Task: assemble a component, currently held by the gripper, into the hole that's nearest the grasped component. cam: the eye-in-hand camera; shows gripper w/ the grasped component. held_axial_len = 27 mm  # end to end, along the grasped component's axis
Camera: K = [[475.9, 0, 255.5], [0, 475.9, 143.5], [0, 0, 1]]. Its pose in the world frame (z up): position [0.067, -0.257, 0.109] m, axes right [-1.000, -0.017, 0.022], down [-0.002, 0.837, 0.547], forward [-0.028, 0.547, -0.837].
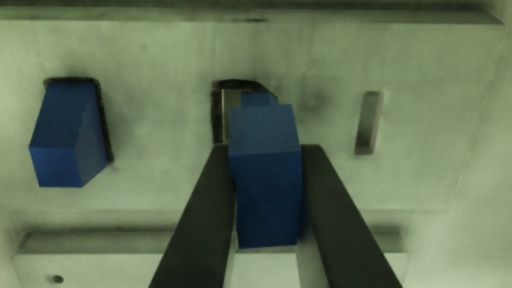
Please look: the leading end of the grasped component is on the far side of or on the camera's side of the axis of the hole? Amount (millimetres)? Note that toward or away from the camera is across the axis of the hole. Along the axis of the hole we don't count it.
camera's side, 2.5 mm

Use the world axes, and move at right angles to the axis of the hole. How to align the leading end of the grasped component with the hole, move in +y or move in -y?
+y

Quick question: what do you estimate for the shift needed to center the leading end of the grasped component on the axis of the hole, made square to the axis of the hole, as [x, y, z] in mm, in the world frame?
[3.8, 2.7, 0.0]

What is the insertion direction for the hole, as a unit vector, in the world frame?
[0.00, 0.00, -1.00]
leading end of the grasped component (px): (261, 123)
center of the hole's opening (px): (244, 125)
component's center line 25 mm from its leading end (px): (267, 197)
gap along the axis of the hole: 3.8 mm
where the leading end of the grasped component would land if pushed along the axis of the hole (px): (260, 115)
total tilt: 1 deg
